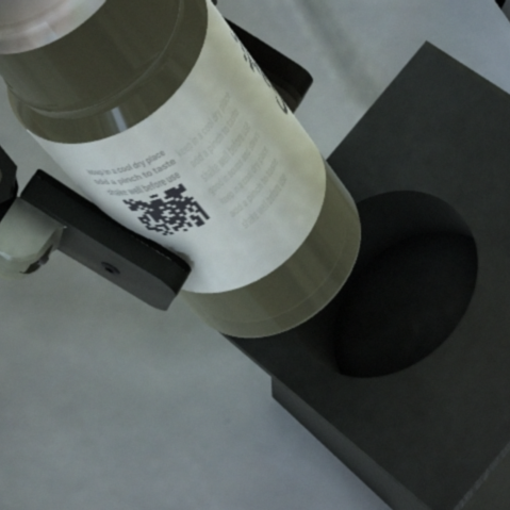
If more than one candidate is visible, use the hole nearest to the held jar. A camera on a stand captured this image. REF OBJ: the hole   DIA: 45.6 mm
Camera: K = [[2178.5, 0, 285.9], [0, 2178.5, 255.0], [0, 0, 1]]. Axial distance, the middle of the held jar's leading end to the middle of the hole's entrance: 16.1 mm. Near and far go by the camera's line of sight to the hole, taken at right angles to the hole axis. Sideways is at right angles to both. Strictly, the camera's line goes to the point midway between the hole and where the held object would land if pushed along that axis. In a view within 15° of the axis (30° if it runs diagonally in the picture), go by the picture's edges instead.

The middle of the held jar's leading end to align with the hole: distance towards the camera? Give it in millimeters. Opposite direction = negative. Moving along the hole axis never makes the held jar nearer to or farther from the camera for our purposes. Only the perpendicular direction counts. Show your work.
Leading end at (274, 256), hole at (382, 282)
Gap along the axis ≈ 16.1 mm
Pushed straight in, it lands at (307, 286)
Its miss has a component of 52.3 px further from the camera
Scale that way ≈ 3.55 px/mm
Offset = 52.3 / 3.55 = 14.7 mm
Answer: 14.7
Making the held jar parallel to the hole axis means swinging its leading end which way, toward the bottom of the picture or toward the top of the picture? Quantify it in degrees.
Up, 6 degrees
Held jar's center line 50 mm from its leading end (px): (173, 132)
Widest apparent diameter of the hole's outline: 206 px
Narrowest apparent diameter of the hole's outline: 164 px
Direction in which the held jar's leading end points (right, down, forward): [0.40, 0.50, 0.77]
